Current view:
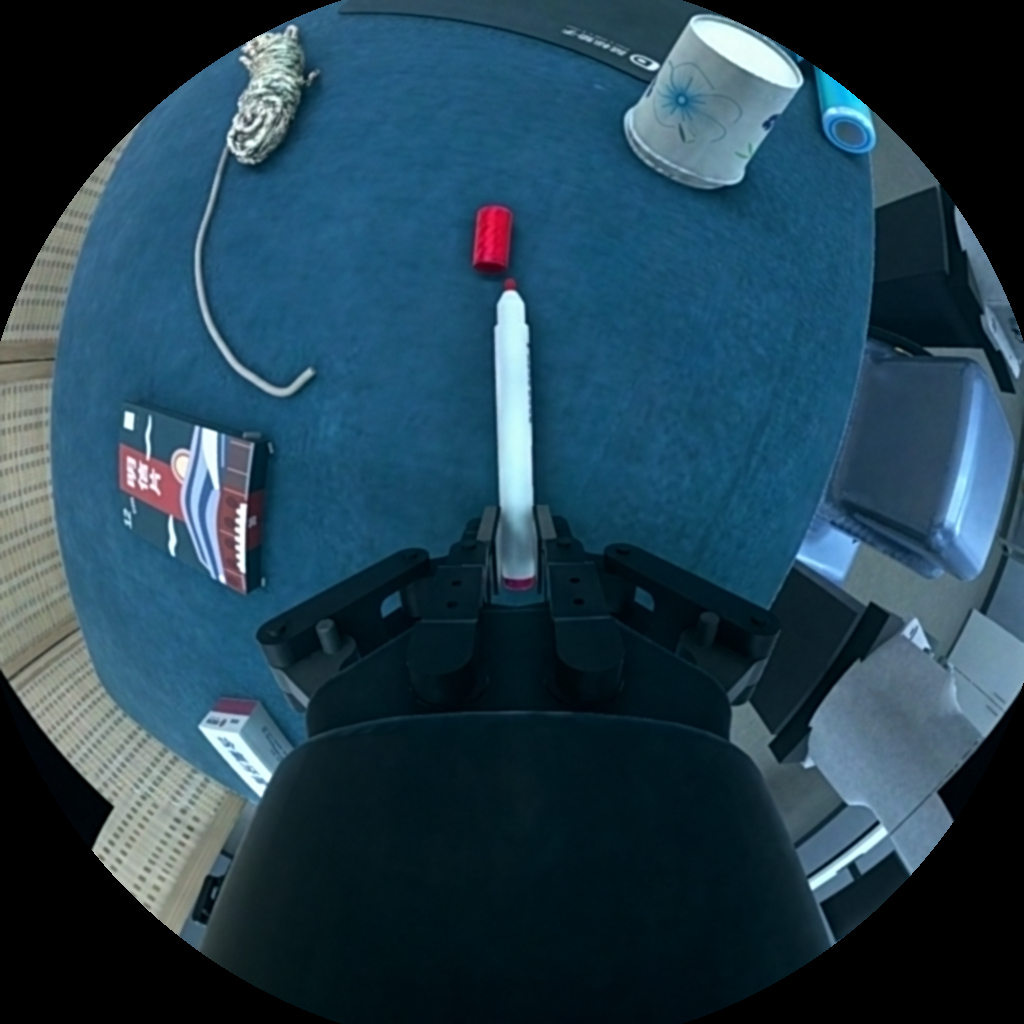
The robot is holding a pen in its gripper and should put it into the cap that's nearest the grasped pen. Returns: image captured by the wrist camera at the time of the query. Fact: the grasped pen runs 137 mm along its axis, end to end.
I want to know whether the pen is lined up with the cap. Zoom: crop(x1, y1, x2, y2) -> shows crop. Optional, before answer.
crop(460, 230, 590, 360)
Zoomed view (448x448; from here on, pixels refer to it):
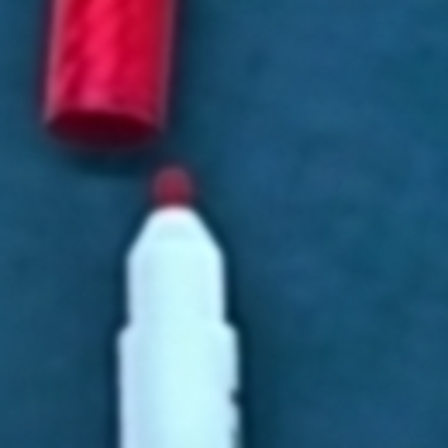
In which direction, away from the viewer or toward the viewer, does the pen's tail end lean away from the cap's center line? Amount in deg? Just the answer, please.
9° toward
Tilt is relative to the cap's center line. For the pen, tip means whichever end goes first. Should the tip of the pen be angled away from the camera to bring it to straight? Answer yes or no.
no
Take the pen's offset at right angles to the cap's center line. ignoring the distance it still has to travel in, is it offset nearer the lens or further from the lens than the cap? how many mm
nearer the lens, 5.4 mm
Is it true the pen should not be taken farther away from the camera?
No
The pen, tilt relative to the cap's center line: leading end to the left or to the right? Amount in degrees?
5° left
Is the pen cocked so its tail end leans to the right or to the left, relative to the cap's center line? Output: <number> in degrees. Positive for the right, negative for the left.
5
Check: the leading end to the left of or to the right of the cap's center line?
Right
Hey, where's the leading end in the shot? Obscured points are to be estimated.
(172, 172)
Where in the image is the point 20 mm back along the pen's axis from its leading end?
(176, 307)
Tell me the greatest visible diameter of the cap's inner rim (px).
101
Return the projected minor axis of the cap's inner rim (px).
33
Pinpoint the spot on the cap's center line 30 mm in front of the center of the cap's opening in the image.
(88, 337)
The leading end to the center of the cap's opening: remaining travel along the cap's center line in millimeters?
7.3 mm
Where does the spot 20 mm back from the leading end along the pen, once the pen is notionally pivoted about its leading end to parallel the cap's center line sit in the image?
(161, 313)
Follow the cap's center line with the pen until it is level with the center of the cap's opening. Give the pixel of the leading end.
(175, 122)
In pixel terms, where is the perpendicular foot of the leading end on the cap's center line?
(99, 180)
